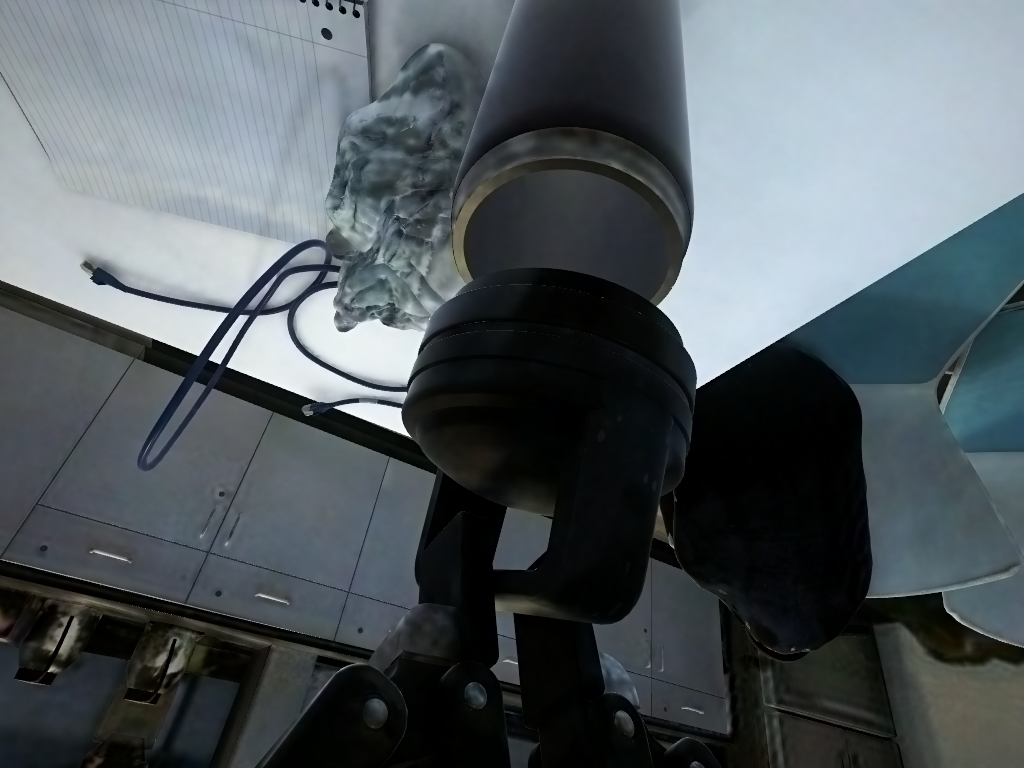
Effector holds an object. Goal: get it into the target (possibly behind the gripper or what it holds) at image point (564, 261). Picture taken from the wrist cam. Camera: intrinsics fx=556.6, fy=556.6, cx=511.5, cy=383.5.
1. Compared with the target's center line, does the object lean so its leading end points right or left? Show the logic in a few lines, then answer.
Leading end at (561, 344)
50 mm back along its center line: (525, 508)
If it were straight, that would be at (543, 501)
The difference has a component of 17.2 px left
At about 4.0 px/mm, that's 17.2 / 4.0 = 4.3 mm
Its rear end leans asin(4.3 / 50) = 5° that way, so its leading end points right
=> right
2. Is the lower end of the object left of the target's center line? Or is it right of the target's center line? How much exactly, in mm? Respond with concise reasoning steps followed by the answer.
Leading end at (561, 344), target at (564, 261)
Gap along the axis ≈ 39.5 mm
Pushed straight in, it lands at (572, 254)
Its miss has a component of 7.3 px right
Scale that way ≈ 2.96 px/mm
Offset = 7.3 / 2.96 = 2.5 mm
=> 2.5 mm right
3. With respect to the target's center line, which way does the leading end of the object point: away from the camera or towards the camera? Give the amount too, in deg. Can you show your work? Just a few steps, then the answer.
If it were straight, the object would be seen about 50° from end-on
It's seen about 59° from end-on
Its rear end leans 59 - 50 = 9° away from the camera, so its leading end points towards the camera
=> 9 degrees towards
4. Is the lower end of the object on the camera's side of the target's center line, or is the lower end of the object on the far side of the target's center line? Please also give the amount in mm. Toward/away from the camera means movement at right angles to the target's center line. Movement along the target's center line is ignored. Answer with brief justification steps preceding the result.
Leading end at (561, 344), target at (564, 261)
Gap along the axis ≈ 39.5 mm
Pushed straight in, it lands at (572, 254)
Its miss has a component of 7.5 px towards the camera
Scale that way ≈ 2.26 px/mm
Offset = 7.5 / 2.26 = 3.3 mm
=> 3.3 mm to the camera's side
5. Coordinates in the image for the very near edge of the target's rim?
(575, 169)
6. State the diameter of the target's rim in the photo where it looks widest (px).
207
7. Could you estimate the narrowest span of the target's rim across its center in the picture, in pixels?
158
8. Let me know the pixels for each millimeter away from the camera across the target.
2.2
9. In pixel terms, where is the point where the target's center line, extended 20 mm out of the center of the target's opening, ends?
(558, 303)
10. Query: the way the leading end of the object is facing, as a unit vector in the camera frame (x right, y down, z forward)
[0.23, -0.87, 0.43]
